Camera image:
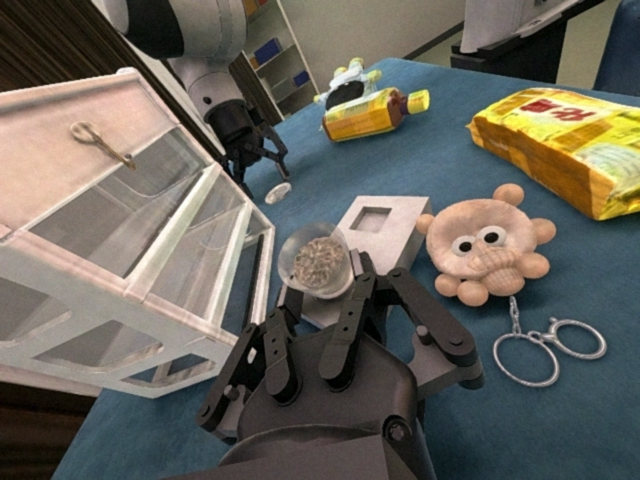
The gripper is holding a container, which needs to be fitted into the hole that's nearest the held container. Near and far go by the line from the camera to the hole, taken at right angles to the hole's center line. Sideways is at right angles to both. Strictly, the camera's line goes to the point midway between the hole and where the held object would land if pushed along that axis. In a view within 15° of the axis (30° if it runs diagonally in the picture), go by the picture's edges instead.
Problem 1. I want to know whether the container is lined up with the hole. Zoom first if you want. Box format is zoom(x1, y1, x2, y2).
zoom(270, 210, 380, 320)
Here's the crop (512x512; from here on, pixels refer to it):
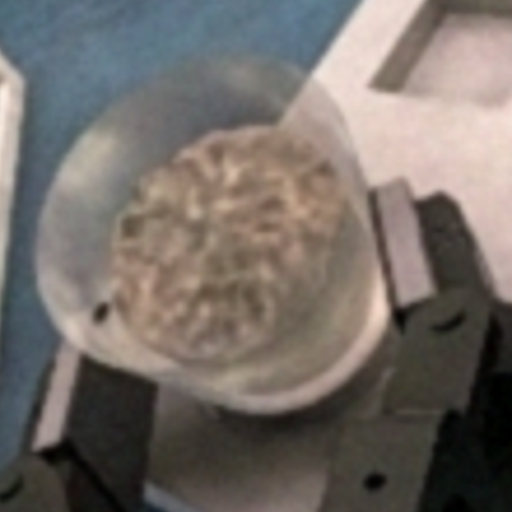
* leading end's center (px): (280, 296)
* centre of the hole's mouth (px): (295, 315)
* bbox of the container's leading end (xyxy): [173, 190, 396, 415]
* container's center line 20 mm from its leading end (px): (236, 252)
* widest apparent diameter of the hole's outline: 255 px
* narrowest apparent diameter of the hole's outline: 192 px
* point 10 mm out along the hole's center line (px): (274, 288)
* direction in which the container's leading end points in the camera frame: [0.43, 0.52, 0.74]
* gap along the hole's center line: 7 mm
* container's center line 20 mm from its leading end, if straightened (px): (233, 237)
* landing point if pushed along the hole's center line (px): (295, 316)

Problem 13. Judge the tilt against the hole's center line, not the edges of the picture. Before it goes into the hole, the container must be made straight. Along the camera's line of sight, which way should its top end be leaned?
Away from the camera
